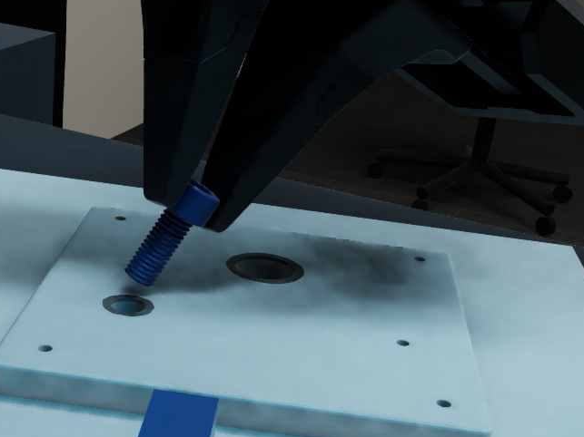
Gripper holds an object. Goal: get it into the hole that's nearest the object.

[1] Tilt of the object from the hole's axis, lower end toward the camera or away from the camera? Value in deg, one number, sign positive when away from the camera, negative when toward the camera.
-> -6
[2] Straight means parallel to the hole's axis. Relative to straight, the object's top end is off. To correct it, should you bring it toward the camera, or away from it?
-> toward
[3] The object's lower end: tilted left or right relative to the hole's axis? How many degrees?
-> Left, 29 deg
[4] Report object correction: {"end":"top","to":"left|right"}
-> {"end":"top","to":"left"}
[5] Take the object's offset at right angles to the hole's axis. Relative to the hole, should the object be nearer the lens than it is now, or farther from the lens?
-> Nearer
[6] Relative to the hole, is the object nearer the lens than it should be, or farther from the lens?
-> Farther
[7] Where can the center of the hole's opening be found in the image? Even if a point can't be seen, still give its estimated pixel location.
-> x=128, y=305
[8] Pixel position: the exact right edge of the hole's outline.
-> x=146, y=306
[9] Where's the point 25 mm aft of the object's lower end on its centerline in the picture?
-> x=192, y=198
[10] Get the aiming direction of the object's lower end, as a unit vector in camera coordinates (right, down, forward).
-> [-0.57, 0.79, 0.22]
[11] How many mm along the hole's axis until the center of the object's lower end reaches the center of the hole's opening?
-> 4 mm
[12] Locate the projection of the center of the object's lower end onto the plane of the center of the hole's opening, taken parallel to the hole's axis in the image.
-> x=136, y=292
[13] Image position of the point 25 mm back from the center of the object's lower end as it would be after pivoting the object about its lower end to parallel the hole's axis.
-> x=145, y=184
